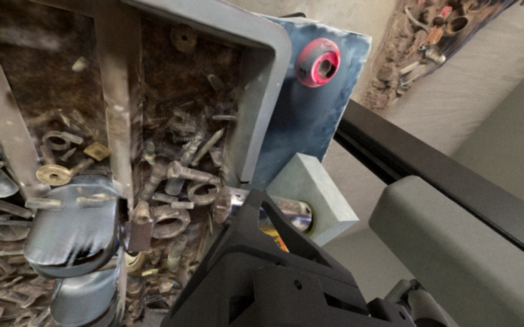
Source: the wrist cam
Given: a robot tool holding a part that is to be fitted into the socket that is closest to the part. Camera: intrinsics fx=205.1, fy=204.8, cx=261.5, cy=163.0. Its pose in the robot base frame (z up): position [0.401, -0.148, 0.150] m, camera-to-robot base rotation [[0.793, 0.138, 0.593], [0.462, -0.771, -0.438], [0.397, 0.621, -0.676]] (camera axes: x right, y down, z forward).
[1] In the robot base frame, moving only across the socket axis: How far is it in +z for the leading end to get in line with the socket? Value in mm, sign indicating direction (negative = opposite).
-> -4
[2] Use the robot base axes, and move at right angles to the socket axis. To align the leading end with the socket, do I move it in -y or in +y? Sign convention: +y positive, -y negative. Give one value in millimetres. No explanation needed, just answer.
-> -8
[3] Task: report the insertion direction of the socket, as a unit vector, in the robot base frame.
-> [1.00, 0.00, 0.00]
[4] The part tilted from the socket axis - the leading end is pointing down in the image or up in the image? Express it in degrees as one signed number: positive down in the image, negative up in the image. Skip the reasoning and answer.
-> 6
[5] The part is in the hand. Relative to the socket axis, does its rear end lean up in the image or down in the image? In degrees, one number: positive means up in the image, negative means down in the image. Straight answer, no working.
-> 6
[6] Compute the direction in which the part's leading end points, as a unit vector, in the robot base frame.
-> [0.99, -0.08, 0.07]
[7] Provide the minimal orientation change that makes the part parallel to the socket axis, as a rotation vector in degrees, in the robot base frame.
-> [0, 4, 4]
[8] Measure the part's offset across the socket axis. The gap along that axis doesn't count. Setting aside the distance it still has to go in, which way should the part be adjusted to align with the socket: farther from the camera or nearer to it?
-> Farther
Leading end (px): (300, 216)
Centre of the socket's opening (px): (301, 218)
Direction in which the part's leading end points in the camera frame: [0.78, 0.24, 0.58]
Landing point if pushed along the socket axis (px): (307, 216)
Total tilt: 6°
